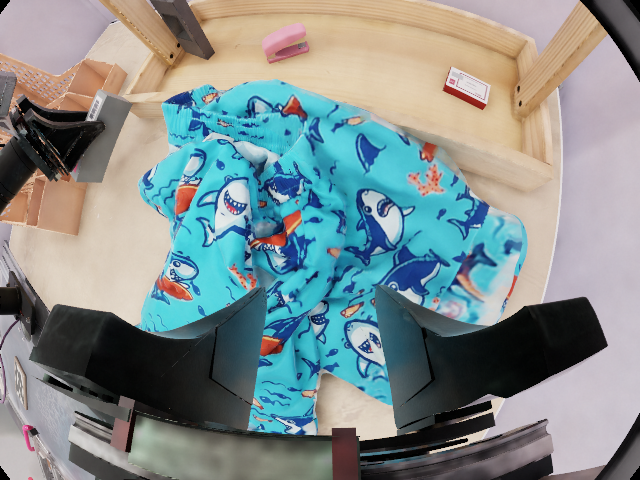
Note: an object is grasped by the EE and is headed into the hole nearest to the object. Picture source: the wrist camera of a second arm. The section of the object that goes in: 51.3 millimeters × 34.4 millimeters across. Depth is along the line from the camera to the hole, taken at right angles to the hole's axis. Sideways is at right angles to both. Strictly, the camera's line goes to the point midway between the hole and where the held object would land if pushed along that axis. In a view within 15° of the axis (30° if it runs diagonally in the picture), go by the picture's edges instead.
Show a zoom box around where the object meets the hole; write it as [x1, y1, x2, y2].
[0, 0, 240, 240]
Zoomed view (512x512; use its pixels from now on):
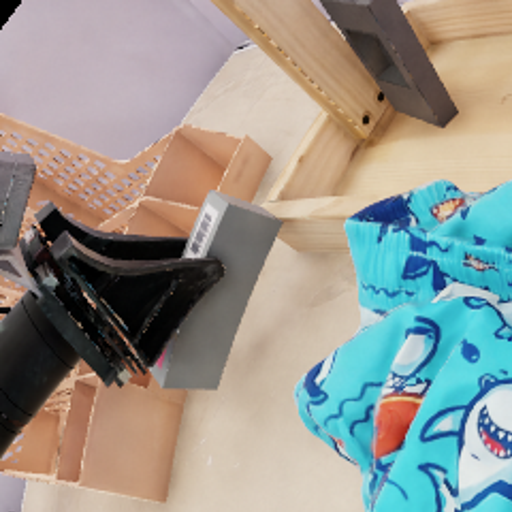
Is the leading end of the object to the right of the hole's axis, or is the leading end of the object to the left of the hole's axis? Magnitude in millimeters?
1.5 mm left
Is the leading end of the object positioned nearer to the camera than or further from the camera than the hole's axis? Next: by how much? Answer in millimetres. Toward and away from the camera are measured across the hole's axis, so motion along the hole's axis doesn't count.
Can't tell exactly from this view: probably between 1.0 mm further and 20.0 mm further. A closer look or another angle would help.
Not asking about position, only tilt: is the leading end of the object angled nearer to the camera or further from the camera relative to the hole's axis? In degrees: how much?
9 degrees nearer
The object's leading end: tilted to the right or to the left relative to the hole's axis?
Left
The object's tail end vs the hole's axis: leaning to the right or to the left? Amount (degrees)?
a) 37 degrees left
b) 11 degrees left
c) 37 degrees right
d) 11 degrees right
d
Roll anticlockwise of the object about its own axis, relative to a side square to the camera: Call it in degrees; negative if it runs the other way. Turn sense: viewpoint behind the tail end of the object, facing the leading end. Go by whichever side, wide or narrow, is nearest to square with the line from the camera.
-33
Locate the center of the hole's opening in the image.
[377, 58]
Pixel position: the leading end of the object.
[246, 205]
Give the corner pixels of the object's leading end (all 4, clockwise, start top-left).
[208, 188], [263, 207], [284, 222], [228, 203]
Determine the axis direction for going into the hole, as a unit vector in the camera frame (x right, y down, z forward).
[0.56, -0.83, 0.03]
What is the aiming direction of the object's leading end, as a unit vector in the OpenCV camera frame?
[0.56, -0.80, -0.21]
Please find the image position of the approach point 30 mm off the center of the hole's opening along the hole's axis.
[346, 89]
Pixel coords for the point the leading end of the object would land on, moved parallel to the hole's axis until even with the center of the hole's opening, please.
[374, 58]
